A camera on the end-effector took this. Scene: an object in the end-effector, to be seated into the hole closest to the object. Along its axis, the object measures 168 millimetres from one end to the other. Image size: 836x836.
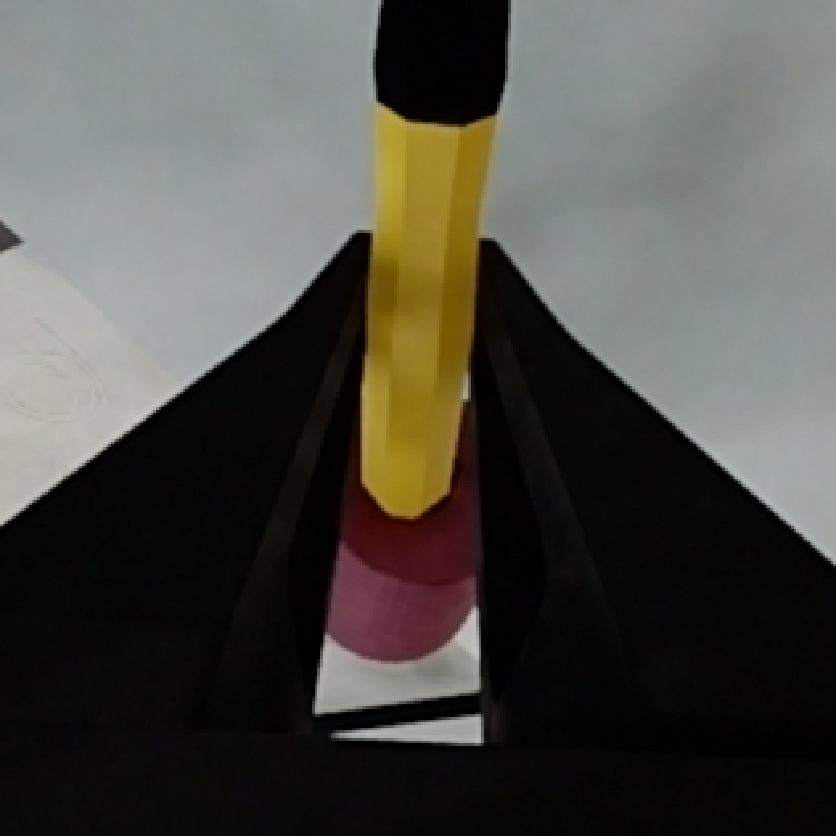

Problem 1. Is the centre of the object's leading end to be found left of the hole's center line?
yes
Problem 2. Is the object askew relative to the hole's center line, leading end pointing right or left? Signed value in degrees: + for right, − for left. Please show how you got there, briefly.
Leading end at x=405, y=492
50 mm back along its center line: x=418, y=337
If it were straight, that would be at x=457, y=343
The difference has a component of 38.8 px left
At about 5.75 px/mm, that's 38.8 / 5.75 = 6.7 mm
Its rear end leans asin(6.7 / 50) = 8° that way, so its leading end points right
=> 8
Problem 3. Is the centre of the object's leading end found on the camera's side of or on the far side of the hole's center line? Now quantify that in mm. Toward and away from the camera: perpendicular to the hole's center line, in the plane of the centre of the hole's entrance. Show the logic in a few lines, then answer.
Leading end at x=405, y=492, hole at x=422, y=471
Gap along the axis ≈ 1.8 mm
Pushed straight in, it lands at x=404, y=496
Its miss has a component of 30.4 px towards the camera
Scale that way ≈ 3.97 px/mm
Offset = 30.4 / 3.97 = 7.7 mm
=> camera's side, 7.7 mm
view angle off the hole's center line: 33°
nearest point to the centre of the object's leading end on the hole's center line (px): x=424, y=467
